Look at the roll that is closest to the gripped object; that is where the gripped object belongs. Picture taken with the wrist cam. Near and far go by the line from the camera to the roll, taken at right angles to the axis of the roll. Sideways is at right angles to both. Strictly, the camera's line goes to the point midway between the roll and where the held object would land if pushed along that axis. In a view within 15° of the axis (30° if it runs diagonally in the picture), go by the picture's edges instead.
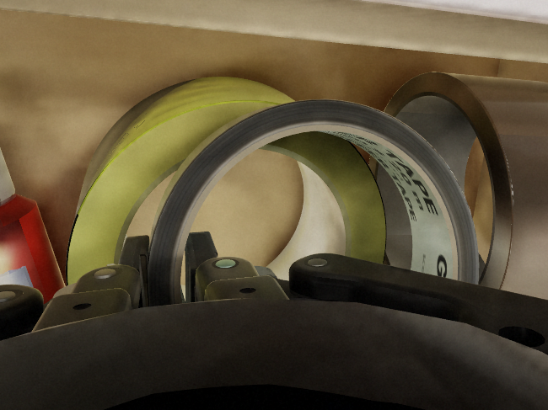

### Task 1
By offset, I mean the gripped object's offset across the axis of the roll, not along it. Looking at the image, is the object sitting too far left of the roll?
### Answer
No
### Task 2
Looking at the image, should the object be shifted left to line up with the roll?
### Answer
Yes
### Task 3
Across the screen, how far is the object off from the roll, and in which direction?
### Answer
19 mm to the right
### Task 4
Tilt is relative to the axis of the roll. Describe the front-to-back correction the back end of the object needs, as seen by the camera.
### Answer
Leaning away from the camera
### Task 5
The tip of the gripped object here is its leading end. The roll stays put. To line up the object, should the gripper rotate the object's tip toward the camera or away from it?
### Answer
Rotate the tip 15° toward the camera.
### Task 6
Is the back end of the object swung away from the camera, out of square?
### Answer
No
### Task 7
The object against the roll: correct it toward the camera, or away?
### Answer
away
